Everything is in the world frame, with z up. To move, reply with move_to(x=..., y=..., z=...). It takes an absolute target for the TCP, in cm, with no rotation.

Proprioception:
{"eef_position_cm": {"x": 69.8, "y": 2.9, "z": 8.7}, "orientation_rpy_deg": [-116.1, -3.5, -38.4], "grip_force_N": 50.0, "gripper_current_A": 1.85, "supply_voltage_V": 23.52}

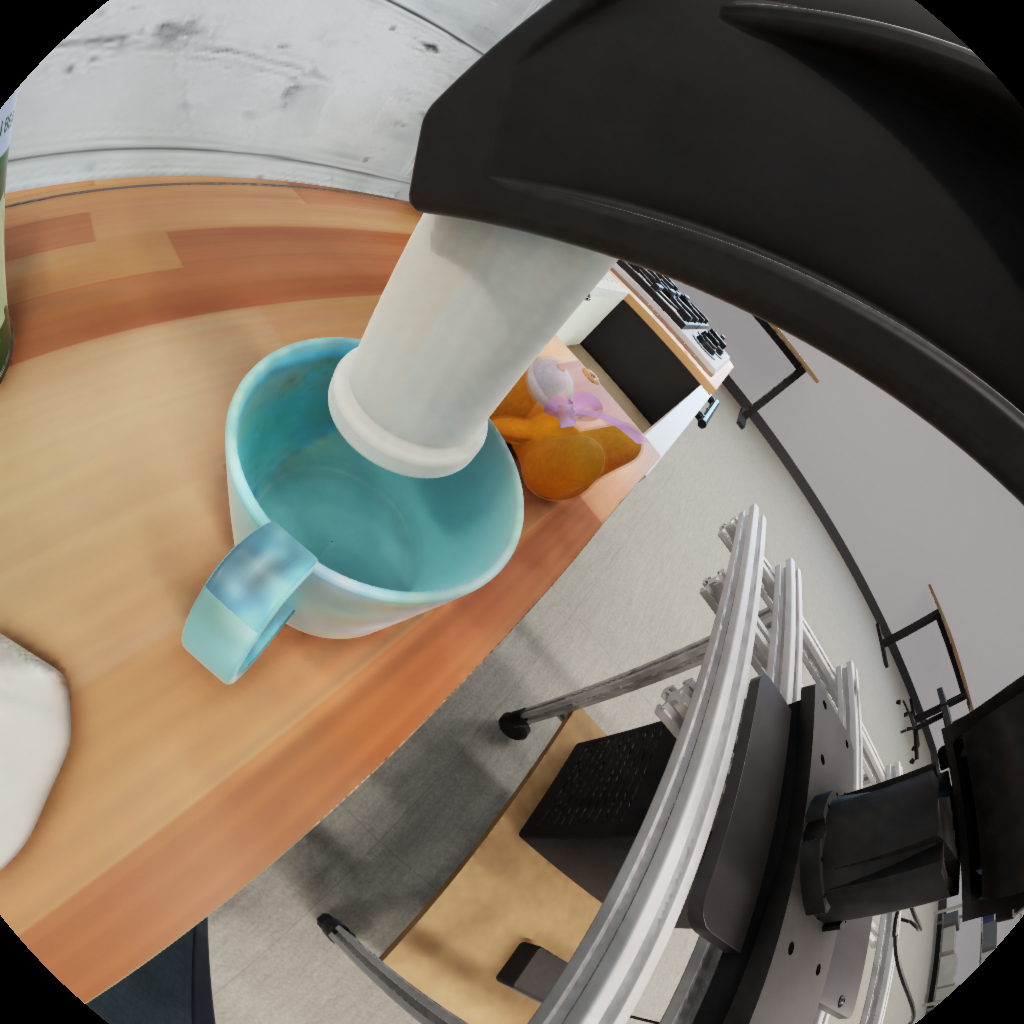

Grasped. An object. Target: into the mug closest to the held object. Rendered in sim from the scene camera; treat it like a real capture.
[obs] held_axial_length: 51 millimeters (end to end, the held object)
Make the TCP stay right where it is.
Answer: move_to(x=69.8, y=2.9, z=8.7)

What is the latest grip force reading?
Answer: 50.0 N

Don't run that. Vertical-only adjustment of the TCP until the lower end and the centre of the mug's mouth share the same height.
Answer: move_to(x=69.8, y=2.9, z=8.3)
